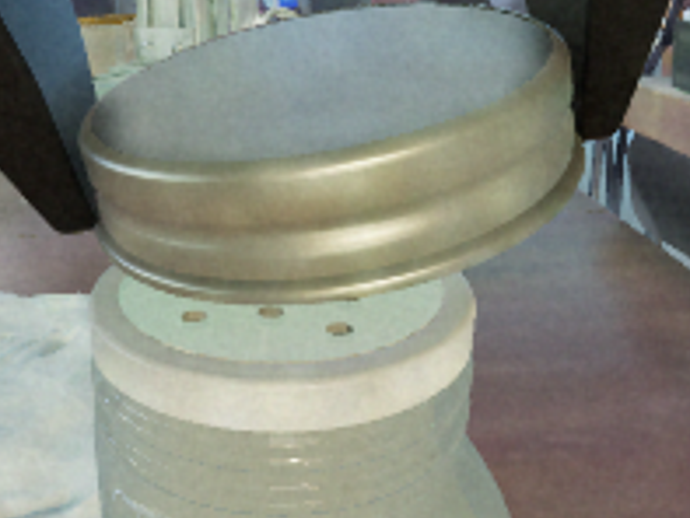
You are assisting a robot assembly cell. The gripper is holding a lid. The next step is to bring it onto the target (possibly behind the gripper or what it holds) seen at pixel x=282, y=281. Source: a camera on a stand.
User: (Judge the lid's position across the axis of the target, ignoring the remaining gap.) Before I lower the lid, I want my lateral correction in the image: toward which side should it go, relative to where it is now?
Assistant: The left.
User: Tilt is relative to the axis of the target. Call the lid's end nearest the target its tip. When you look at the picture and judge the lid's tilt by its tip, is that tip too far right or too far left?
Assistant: The tip is too far right.
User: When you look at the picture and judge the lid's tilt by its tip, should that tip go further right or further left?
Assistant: The tip should go further left.
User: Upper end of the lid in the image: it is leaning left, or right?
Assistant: left
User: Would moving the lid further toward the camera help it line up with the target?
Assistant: No
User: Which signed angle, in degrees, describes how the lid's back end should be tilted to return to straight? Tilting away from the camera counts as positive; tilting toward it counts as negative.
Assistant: +8°
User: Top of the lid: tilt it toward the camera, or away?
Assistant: Away
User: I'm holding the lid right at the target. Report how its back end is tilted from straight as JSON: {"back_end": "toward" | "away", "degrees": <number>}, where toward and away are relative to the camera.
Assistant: {"back_end": "toward", "degrees": 8}
